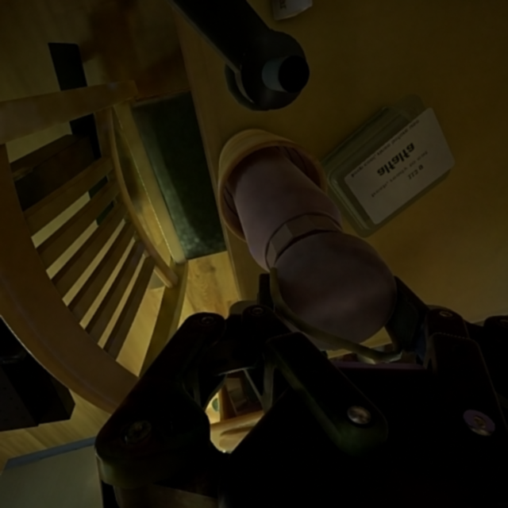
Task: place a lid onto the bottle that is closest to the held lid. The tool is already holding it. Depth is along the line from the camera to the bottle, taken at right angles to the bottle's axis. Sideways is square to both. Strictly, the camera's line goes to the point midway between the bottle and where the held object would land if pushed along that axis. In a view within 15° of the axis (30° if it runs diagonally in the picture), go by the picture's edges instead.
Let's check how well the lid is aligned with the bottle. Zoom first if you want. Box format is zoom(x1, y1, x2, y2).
zoom(230, 160, 450, 380)
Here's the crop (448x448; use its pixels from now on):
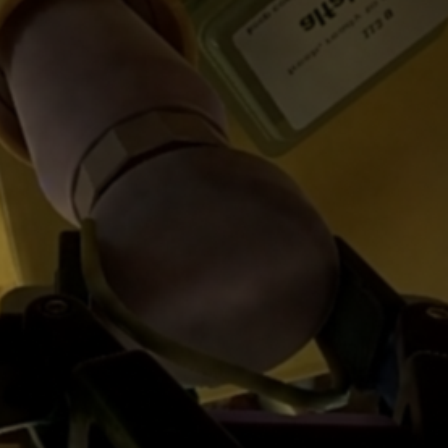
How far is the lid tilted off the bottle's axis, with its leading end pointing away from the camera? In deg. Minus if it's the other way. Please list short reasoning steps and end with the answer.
If it were straight, the lid would be seen about 43° from end-on
It's seen about 35° from end-on
Its rear end leans 43 - 35 = 8° nearer to the camera, so its leading end points further from the camera
Final answer: +8
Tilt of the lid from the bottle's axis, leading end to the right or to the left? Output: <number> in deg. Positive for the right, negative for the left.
+8
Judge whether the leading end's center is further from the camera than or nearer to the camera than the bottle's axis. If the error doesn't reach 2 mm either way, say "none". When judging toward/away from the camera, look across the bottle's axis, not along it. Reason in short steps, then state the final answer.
Leading end at (196, 252), bottle at (172, 214)
Gap along the axis ≈ 27.3 mm
Pushed straight on, it lands at (161, 196)
Its miss has a component of 20.9 px nearer to the camera
Scale that way ≈ 2.66 px/mm
Offset = 20.9 / 2.66 = 7.9 mm
Final answer: Nearer
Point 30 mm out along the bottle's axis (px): (211, 277)
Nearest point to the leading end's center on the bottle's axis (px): (207, 271)
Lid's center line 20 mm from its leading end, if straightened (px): (228, 303)
